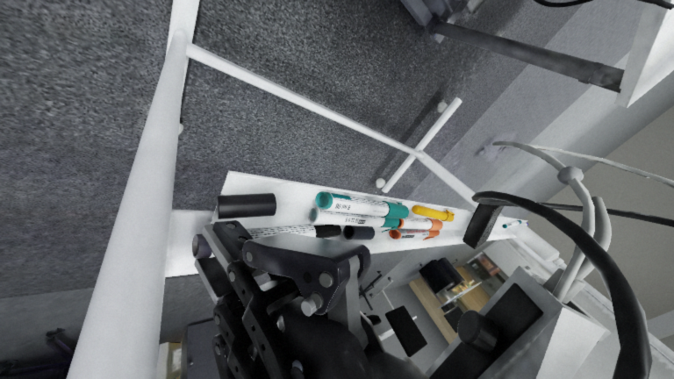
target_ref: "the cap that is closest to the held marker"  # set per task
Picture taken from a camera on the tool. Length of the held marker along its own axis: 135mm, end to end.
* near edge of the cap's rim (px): (353, 231)
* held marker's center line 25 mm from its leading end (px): (320, 231)

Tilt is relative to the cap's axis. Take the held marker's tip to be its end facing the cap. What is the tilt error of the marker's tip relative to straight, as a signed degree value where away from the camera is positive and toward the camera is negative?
+3.3°
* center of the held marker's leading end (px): (336, 230)
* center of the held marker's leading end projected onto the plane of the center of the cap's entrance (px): (352, 231)
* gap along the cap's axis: 25.5 mm

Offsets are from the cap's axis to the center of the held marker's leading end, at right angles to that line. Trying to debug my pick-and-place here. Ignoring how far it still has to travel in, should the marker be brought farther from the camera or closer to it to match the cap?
Farther

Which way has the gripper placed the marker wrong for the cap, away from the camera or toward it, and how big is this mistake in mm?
Toward the camera, 5.0 mm.
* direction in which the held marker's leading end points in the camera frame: [0.68, 0.07, 0.73]

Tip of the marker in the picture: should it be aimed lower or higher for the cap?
lower

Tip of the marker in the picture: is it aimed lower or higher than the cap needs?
higher
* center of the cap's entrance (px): (349, 231)
